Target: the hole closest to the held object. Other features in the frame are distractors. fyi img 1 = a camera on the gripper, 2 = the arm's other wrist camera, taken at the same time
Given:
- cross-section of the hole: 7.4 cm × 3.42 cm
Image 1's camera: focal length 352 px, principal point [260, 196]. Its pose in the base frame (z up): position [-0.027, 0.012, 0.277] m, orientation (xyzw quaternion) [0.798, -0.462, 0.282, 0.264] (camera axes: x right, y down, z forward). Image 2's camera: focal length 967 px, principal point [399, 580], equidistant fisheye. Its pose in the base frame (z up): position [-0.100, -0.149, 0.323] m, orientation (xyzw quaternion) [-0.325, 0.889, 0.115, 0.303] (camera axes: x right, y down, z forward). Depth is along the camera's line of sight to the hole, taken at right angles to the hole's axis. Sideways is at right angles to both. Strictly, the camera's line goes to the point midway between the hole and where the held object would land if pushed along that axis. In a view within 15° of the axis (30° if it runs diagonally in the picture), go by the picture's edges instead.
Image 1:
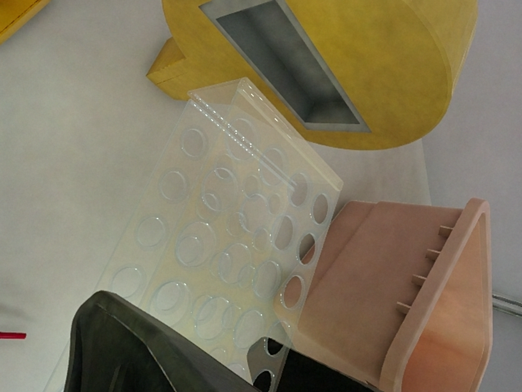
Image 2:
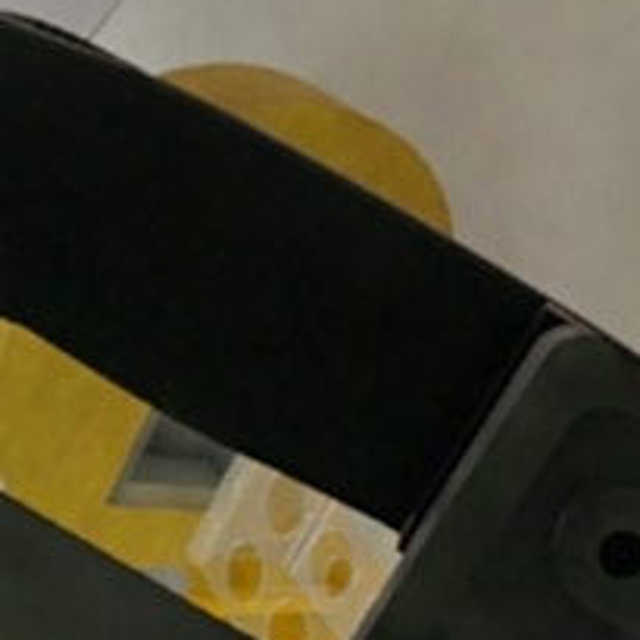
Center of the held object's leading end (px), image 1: [273, 139]
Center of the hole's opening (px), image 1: [293, 75]
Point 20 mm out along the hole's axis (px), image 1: [275, 113]
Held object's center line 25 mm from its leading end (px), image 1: [252, 191]
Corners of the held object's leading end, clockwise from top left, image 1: [187, 89], [247, 75], [344, 181], [288, 179]
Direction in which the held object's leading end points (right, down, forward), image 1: [0.35, -0.89, 0.28]
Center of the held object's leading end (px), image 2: [318, 424]
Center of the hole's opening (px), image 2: [247, 362]
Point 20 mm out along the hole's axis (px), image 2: [292, 407]
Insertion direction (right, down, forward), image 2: [-0.61, -0.65, 0.46]
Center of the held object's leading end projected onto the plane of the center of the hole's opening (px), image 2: [243, 350]
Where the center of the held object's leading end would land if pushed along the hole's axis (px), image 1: [301, 79]
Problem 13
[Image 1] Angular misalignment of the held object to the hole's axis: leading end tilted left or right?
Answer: Left
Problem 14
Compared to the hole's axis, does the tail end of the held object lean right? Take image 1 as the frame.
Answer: Yes
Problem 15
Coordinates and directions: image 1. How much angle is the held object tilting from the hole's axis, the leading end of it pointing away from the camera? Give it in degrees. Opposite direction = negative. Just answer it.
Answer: 5
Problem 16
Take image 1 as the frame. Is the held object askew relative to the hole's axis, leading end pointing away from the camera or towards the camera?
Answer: Away
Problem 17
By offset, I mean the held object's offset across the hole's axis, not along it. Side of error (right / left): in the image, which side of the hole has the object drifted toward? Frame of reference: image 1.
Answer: Right
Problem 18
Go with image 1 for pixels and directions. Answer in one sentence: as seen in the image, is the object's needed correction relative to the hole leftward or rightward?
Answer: Its needed correction is leftward.
